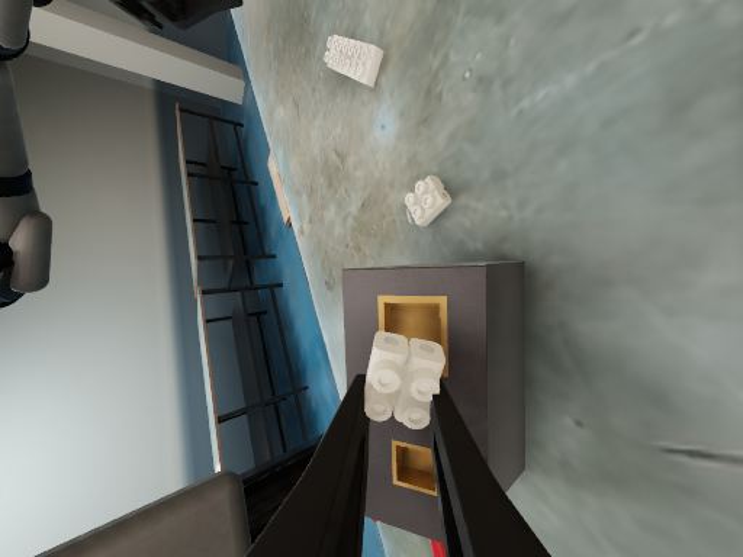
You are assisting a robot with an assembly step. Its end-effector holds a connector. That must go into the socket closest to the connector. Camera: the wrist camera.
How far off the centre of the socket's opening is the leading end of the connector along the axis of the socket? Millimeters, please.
16.2 mm

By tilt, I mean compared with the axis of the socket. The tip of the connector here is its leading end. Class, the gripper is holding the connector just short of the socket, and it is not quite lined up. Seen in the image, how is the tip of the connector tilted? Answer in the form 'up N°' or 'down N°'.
up 14.1°

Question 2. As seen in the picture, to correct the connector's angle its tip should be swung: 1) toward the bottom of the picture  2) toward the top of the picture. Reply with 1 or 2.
1

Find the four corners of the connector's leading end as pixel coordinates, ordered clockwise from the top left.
(376, 330), (440, 343), (421, 401), (364, 388)

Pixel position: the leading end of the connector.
(400, 367)

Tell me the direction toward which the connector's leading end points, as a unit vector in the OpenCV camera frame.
[0.09, -0.31, 0.94]

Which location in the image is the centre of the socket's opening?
(411, 334)

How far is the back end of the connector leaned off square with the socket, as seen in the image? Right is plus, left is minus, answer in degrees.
15.1°

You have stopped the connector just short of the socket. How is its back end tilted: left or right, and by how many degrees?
Right, 15.1°

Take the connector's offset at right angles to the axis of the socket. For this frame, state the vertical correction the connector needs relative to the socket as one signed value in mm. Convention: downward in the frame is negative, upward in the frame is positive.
+6.5 mm

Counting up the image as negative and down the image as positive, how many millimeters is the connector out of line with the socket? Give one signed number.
+6.5 mm

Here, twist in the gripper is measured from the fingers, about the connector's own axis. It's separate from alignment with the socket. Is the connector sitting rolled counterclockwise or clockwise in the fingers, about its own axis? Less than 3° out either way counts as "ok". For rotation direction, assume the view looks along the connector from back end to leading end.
clockwise

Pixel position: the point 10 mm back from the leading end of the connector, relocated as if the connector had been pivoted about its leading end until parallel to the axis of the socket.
(391, 380)

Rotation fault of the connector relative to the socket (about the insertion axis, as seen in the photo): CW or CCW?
CW

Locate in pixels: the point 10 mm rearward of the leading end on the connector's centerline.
(400, 388)

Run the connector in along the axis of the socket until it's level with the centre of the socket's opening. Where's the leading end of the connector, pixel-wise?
(410, 350)

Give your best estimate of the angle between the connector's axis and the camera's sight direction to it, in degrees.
37.4°

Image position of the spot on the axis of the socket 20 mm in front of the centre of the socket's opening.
(398, 352)

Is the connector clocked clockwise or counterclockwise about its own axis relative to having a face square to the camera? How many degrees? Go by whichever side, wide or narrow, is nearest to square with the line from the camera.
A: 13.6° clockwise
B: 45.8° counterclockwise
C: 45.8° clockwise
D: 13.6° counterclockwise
A
